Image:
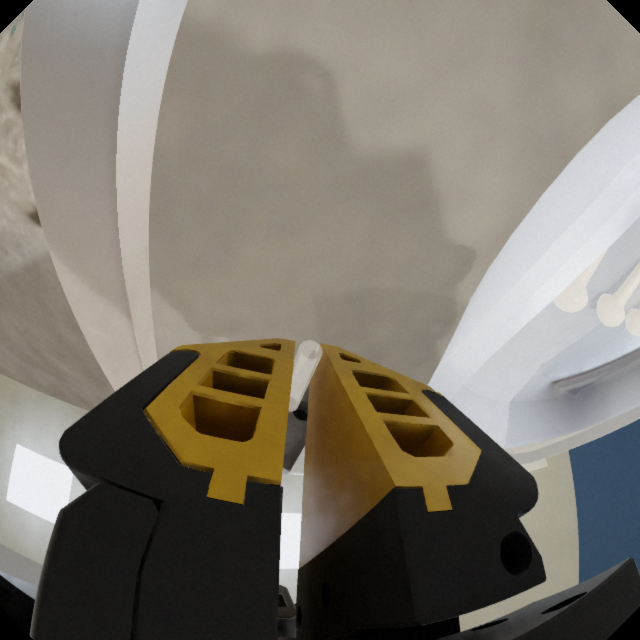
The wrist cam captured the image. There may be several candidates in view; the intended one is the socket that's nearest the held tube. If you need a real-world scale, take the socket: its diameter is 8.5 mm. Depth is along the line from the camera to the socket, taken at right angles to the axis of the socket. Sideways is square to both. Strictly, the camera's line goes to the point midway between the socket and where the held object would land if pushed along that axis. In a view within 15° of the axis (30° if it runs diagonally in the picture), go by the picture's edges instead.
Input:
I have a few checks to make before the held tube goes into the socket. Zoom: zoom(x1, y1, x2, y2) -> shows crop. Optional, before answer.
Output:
zoom(240, 360, 340, 460)
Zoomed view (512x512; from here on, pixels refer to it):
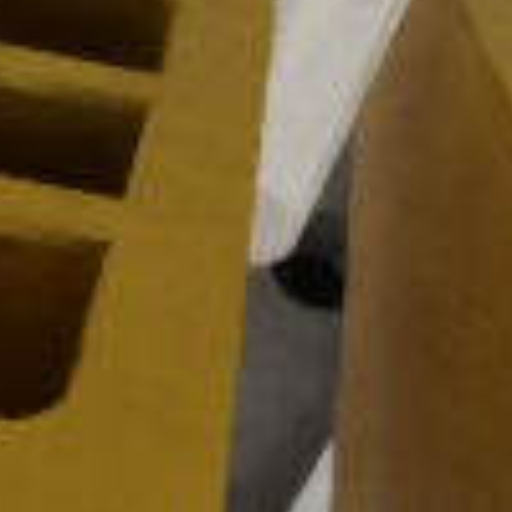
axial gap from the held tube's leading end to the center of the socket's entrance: 4 mm
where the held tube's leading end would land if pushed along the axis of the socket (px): (249, 237)
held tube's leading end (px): (254, 221)
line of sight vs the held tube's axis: 22°
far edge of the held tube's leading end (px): (272, 182)
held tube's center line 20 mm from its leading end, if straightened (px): (289, 125)
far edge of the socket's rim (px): (342, 213)
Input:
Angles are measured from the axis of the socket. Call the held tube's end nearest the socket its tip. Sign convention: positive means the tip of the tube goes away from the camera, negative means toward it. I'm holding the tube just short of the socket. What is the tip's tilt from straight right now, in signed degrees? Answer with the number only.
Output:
-3
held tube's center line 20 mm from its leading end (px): (297, 114)
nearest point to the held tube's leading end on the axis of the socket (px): (330, 244)
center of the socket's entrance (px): (322, 258)
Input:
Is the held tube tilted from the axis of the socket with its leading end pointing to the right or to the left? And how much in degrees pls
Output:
0°
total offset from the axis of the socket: 6 mm
